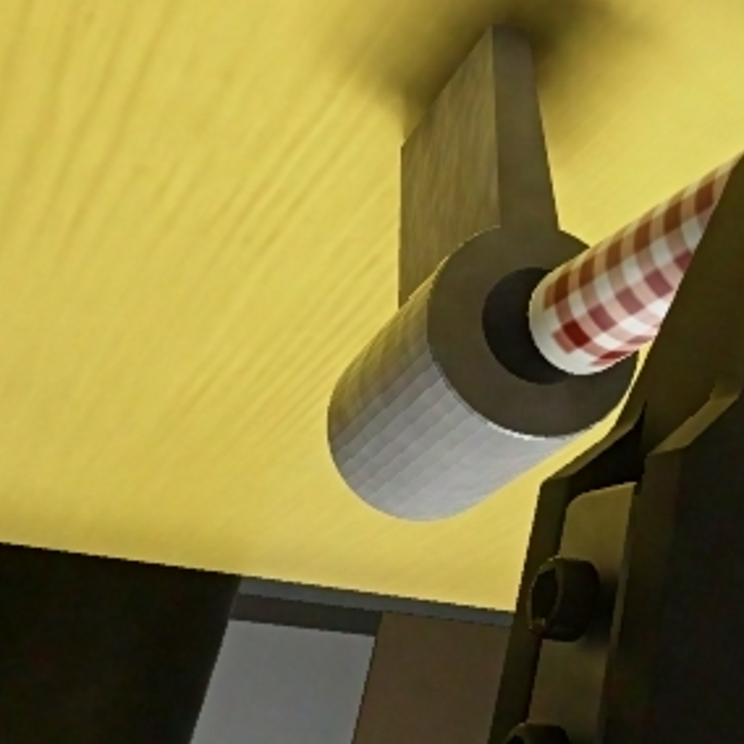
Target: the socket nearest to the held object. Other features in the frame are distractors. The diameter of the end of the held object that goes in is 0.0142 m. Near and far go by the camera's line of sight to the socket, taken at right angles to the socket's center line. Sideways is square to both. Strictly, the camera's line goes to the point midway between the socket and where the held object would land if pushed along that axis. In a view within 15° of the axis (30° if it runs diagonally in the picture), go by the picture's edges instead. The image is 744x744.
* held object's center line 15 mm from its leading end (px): (634, 285)
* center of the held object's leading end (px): (570, 325)

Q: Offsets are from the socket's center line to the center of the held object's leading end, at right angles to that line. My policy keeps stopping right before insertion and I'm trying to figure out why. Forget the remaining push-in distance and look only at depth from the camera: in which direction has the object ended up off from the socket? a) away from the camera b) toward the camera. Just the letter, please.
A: b

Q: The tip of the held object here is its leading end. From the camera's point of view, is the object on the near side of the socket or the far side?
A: The near side.
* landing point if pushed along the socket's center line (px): (530, 357)
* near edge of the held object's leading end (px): (535, 355)
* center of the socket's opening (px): (541, 324)
